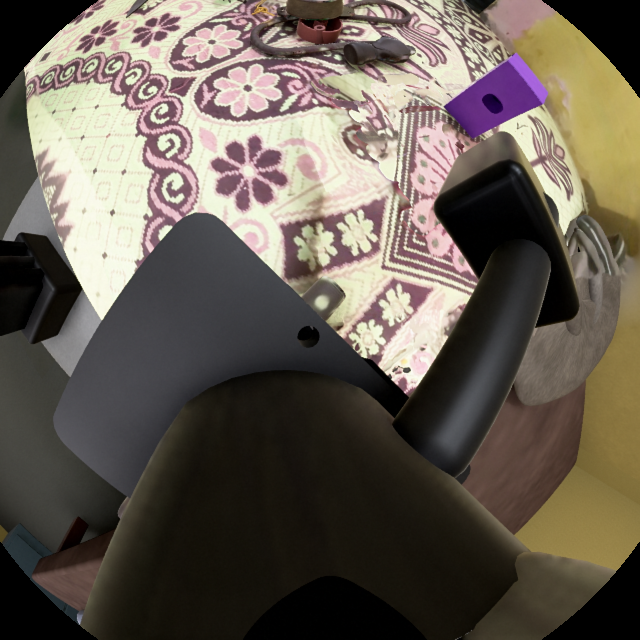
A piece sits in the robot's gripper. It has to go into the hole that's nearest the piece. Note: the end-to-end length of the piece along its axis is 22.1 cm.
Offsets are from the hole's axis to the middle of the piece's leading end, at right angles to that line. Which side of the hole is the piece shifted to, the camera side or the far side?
The far side, 14.0 mm.
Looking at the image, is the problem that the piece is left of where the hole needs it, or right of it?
It's left of it.
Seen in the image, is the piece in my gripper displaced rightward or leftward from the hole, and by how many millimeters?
Leftward, 4.7 mm
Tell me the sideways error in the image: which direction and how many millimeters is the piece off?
Left, 4.7 mm
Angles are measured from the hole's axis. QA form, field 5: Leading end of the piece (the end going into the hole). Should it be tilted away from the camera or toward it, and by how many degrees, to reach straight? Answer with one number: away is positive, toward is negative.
-8°
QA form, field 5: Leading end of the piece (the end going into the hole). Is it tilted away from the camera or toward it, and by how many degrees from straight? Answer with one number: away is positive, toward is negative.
8°
